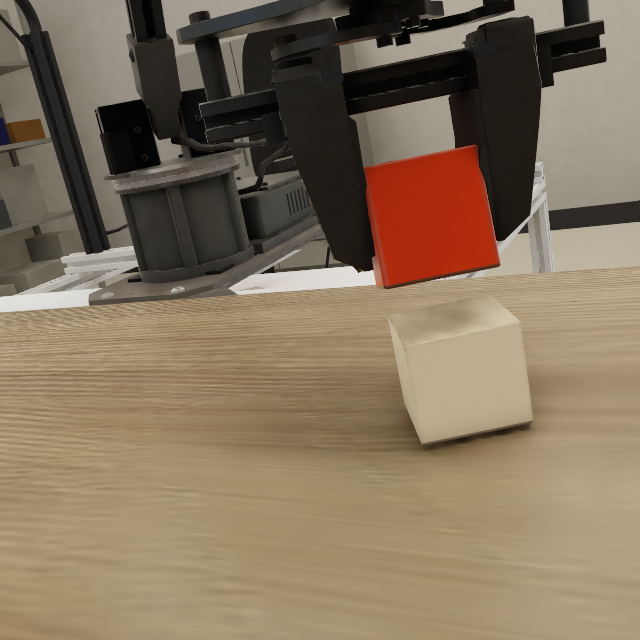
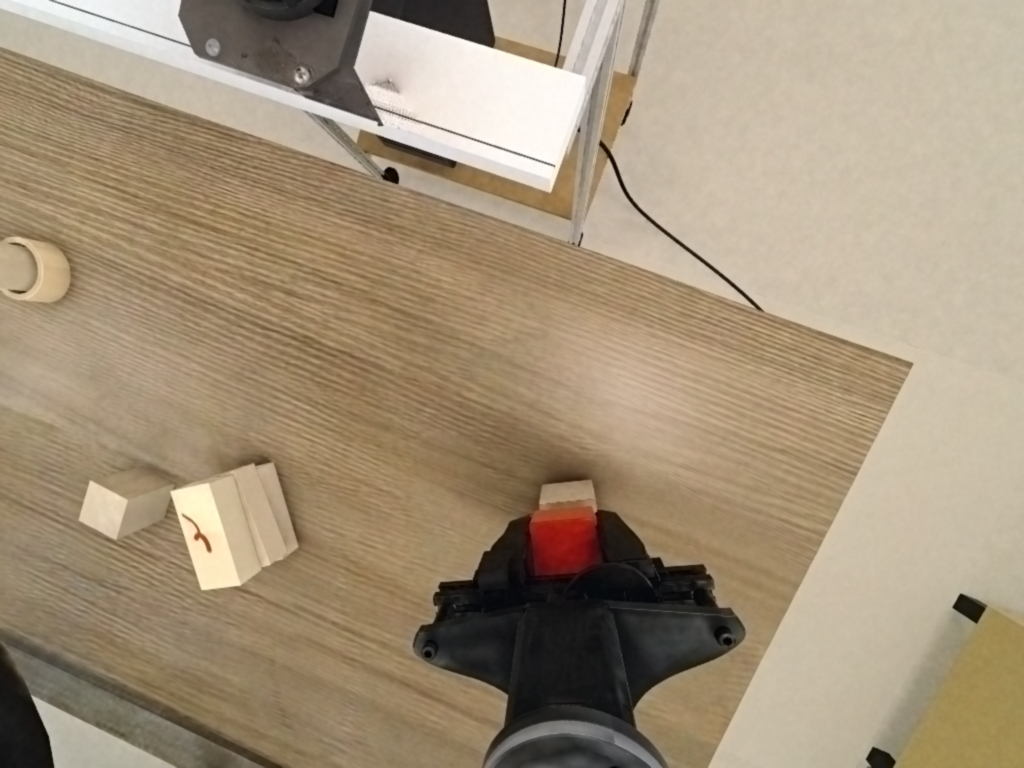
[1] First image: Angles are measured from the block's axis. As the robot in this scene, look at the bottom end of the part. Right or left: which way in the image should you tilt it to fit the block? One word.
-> left

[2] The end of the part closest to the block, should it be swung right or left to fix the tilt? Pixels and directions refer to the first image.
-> It should be swung left.

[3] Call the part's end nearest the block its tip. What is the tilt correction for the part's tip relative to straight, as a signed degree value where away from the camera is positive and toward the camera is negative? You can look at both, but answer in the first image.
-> +14°

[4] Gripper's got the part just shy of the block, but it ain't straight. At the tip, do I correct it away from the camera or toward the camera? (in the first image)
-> Away

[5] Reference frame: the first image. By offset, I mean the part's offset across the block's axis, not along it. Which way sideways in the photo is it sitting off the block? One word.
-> left

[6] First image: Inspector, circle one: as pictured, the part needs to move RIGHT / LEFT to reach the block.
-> Right
